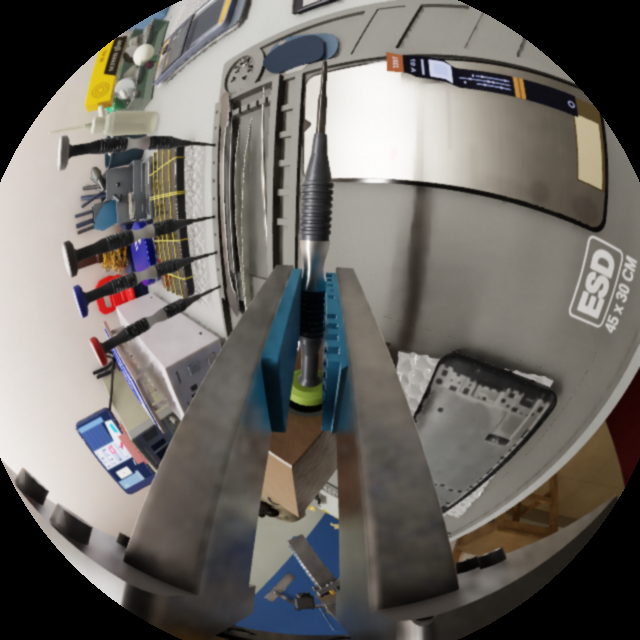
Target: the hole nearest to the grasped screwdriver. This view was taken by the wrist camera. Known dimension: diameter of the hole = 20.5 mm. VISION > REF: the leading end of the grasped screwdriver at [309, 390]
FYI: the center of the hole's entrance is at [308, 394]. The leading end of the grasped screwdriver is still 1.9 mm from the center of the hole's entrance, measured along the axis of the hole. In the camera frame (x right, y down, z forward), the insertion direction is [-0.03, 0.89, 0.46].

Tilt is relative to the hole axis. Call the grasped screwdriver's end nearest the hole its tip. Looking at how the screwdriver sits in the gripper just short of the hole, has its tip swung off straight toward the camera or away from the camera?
Its tip has swung 3° toward the camera.
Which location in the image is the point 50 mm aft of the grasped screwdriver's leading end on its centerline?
[313, 267]
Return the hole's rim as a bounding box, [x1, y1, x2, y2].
[283, 378, 332, 412]
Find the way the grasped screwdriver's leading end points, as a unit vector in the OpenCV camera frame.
[-0.05, 0.91, 0.41]
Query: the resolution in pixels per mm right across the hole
2.4
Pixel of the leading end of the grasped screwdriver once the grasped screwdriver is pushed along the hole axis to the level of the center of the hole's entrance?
[309, 393]
